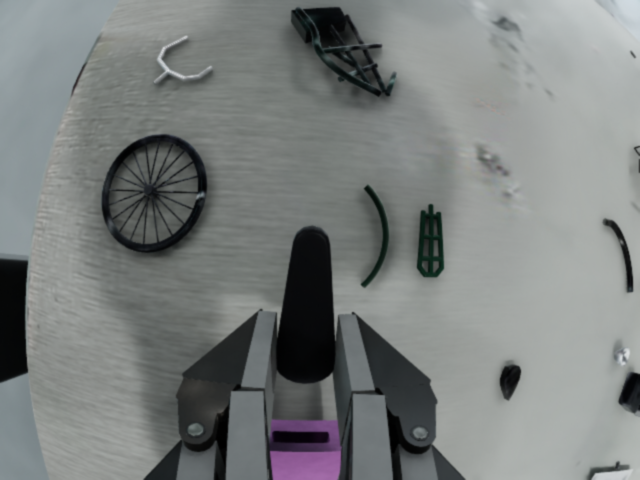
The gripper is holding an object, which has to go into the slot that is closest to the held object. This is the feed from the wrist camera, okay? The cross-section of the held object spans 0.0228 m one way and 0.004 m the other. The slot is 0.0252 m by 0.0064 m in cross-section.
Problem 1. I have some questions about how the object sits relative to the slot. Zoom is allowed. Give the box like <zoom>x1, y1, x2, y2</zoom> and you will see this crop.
<zoom>90, 100, 470, 480</zoom>
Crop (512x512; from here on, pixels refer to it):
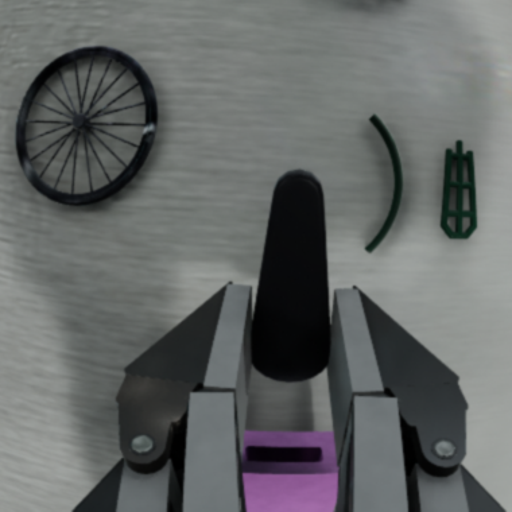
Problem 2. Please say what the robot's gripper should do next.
Tilt the object's rear end 4° farther from the camera, pivoting on its leading end. Twist it 2° counterclockwise, as seen from its rear end. Shift the object 7.9 mm closer to the camera. Then slide it straight in.
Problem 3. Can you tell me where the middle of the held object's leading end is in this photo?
(288, 378)
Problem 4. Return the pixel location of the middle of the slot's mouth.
(283, 454)
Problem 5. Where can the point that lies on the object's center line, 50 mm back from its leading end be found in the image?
(295, 232)
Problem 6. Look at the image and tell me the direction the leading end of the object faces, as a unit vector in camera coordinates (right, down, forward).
[-0.06, 0.92, 0.39]
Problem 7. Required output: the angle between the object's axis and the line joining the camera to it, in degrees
41°
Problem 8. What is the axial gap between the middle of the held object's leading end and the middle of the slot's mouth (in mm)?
29.2 mm
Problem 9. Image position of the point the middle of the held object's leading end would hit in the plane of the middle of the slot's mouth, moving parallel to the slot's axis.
(284, 436)
